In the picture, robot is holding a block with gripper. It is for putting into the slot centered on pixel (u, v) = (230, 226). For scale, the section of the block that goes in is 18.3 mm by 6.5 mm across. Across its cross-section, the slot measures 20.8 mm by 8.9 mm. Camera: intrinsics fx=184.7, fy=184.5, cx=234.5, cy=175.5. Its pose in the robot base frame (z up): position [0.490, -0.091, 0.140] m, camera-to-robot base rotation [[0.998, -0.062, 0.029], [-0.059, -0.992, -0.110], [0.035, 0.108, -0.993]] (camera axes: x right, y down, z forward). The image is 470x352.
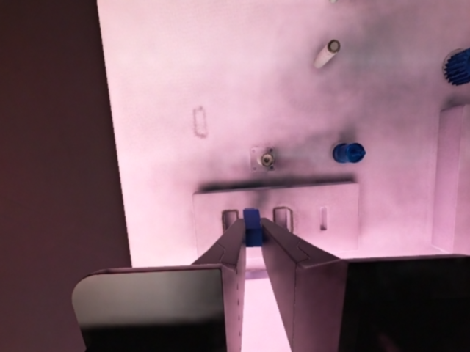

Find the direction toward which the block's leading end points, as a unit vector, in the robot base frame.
[0.03, -0.04, -1.00]
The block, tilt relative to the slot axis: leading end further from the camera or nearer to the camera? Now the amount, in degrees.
Further, 3°
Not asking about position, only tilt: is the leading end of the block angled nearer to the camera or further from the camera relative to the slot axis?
Further
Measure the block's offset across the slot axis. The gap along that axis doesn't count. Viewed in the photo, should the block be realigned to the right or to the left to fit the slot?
Left
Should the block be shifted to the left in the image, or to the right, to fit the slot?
It should be shifted to the left.
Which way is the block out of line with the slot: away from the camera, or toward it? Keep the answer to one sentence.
It is out of line toward the camera.
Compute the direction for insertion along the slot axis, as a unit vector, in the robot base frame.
[0.00, 0.00, -1.00]
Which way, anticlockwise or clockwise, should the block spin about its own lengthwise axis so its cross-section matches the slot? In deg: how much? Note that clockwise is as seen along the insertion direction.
Anticlockwise, 2°
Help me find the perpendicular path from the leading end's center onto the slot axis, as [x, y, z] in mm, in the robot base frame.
[-12.5, -5.1, 0.0]
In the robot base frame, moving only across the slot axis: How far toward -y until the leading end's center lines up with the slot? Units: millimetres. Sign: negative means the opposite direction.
5.1
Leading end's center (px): (249, 221)
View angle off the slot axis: 21°
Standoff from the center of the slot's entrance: 7.4 mm
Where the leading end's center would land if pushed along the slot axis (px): (248, 217)
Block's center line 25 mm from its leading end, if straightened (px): (255, 238)
